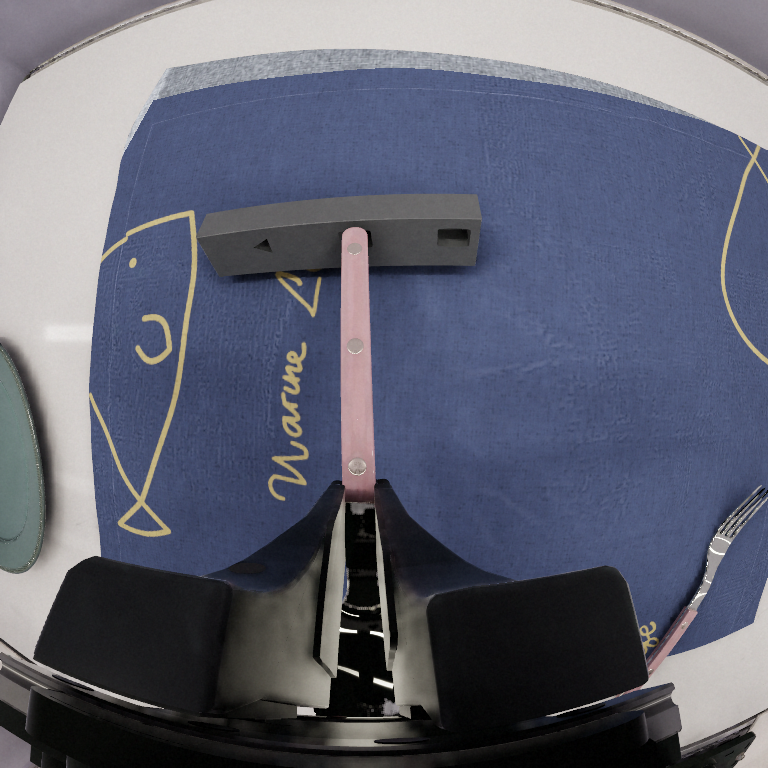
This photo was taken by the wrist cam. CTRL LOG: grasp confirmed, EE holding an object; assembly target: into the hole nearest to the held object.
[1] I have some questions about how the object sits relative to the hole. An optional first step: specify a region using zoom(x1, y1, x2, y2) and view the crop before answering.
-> zoom(310, 200, 450, 340)
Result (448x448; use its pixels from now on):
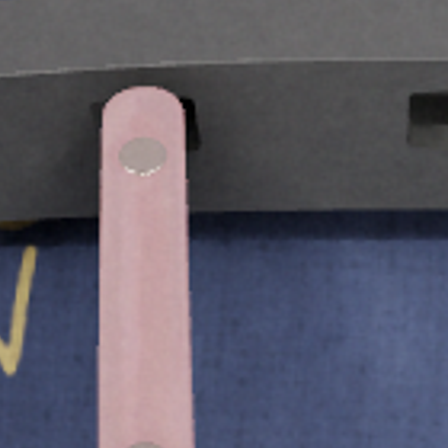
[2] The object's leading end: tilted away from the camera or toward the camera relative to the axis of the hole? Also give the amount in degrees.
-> 7.1° toward
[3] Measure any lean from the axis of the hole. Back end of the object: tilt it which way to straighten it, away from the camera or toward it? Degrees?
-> Toward the camera, 7.1°
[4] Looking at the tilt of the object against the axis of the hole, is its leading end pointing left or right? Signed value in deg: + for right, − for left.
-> -5.6
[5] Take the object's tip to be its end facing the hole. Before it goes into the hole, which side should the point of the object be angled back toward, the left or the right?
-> It should be angled back toward the right.
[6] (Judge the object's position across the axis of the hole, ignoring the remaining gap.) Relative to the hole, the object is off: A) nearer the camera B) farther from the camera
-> A
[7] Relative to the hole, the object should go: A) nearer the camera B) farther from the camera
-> B
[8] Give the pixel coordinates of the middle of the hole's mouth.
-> (145, 126)
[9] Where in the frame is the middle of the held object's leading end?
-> (144, 101)
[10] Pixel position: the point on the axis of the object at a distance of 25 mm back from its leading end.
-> (144, 244)
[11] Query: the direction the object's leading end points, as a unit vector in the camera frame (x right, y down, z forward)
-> [-0.04, -0.95, 0.31]
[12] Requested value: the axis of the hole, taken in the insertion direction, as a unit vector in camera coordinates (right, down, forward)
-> [0.04, -0.90, 0.43]
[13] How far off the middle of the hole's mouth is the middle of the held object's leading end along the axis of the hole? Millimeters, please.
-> 3.1 mm
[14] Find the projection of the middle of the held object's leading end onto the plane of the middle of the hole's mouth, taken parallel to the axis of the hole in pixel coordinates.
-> (146, 86)
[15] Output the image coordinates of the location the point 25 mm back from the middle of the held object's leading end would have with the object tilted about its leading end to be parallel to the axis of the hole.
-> (127, 228)
